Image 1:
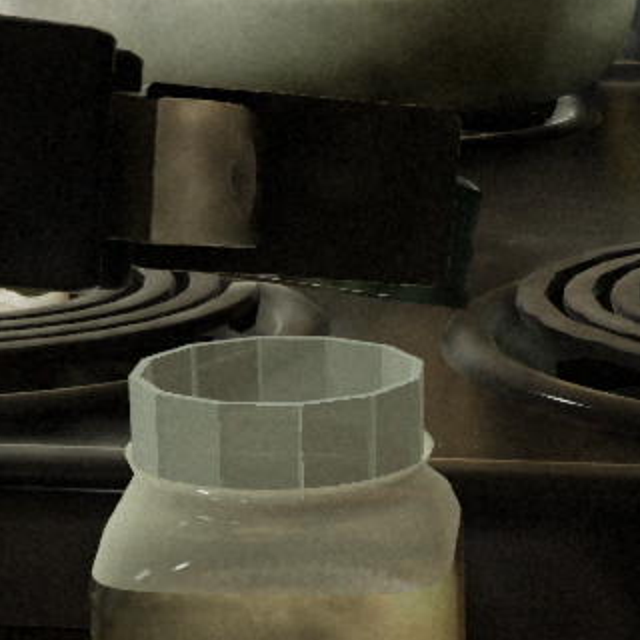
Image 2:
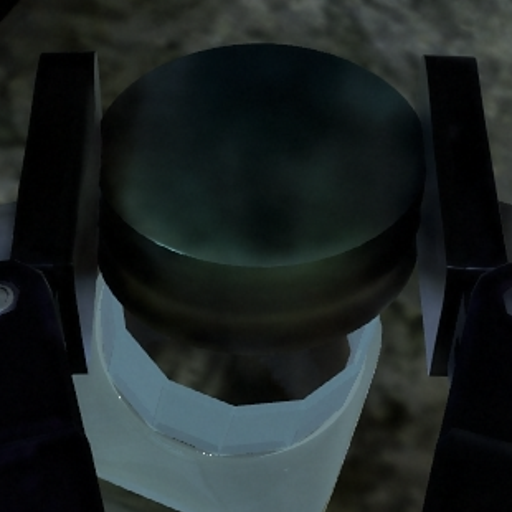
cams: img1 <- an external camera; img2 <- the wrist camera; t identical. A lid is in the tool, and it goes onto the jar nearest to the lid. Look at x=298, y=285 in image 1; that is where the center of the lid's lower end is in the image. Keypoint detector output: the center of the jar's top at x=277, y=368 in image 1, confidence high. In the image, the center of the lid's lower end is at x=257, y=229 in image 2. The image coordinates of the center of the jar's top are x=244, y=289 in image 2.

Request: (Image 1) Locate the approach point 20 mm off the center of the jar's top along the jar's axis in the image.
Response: x=273, y=217

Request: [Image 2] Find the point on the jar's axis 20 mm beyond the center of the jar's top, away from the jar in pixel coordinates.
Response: x=271, y=209

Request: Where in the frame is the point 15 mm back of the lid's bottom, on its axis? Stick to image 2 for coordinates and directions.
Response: x=259, y=146

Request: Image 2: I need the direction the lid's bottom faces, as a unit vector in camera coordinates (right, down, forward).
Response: [-0.02, 0.76, 0.64]

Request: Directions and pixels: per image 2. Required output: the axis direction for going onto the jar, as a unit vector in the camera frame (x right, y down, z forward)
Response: [-0.20, 0.61, 0.77]

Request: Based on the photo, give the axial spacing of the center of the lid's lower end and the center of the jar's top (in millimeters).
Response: 10.8 mm

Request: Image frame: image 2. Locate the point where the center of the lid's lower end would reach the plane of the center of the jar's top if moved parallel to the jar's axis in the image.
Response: x=244, y=271

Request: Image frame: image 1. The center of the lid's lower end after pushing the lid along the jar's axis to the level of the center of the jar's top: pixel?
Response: x=299, y=366

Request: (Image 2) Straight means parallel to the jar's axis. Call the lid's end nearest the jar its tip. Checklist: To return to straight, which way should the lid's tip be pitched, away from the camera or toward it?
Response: The tip should be pitched 9° away from the camera.

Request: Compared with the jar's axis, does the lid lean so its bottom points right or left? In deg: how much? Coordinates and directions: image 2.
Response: right, 12 degrees

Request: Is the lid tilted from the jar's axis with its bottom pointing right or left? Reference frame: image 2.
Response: right

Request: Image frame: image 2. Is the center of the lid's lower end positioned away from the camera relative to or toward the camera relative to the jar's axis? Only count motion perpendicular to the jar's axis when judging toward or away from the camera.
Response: away

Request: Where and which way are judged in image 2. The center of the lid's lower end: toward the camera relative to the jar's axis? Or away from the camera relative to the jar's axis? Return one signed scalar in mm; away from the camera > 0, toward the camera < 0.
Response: 2.9

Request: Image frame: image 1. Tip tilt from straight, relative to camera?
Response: 12° toward the camera.

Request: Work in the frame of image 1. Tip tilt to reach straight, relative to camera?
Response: 12° away from the camera.

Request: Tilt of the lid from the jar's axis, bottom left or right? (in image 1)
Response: left

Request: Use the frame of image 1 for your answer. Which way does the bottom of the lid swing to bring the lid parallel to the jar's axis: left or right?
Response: right

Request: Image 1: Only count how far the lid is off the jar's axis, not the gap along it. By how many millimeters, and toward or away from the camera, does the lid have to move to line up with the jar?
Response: 0.8 mm toward the camera.

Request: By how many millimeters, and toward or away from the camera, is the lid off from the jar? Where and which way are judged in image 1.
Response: 0.8 mm away from the camera.
